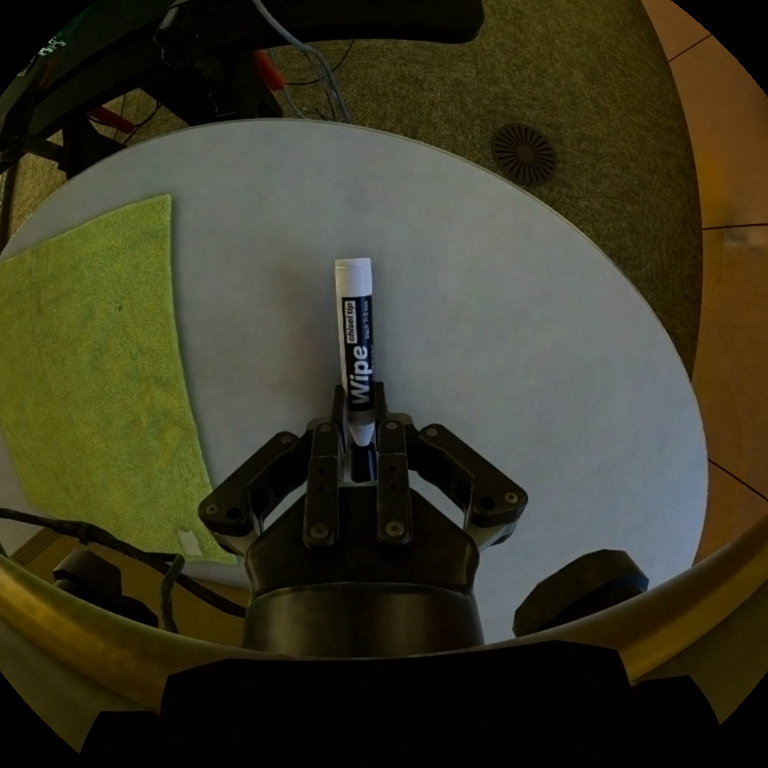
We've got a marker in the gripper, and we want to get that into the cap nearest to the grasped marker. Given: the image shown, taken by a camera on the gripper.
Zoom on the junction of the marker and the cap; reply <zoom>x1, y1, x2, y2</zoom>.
<zoom>300, 360, 410, 470</zoom>
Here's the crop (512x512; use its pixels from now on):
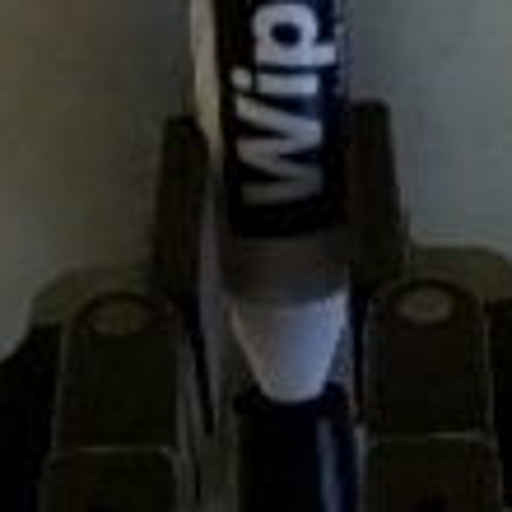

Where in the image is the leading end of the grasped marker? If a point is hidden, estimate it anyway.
(292, 385)

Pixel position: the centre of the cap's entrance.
(291, 400)

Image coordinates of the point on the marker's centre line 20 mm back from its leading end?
(283, 251)

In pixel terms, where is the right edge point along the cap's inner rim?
(345, 396)

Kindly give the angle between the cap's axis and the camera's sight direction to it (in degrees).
65

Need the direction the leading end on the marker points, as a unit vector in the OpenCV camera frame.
[0.03, 0.93, 0.37]

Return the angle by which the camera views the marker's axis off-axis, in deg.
58

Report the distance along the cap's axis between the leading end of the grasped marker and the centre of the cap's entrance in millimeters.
3.7 mm

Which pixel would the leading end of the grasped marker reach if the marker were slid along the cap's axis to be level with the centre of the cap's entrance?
(294, 410)

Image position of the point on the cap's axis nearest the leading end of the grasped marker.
(289, 375)

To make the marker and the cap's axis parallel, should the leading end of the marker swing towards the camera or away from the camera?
towards

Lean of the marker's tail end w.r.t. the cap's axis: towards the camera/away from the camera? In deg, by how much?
7° towards

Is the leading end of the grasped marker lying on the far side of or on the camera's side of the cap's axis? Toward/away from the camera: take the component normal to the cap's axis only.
camera's side

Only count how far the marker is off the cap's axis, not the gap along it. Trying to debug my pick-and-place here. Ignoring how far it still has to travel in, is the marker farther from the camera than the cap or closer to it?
Closer

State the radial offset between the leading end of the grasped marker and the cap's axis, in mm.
3.2
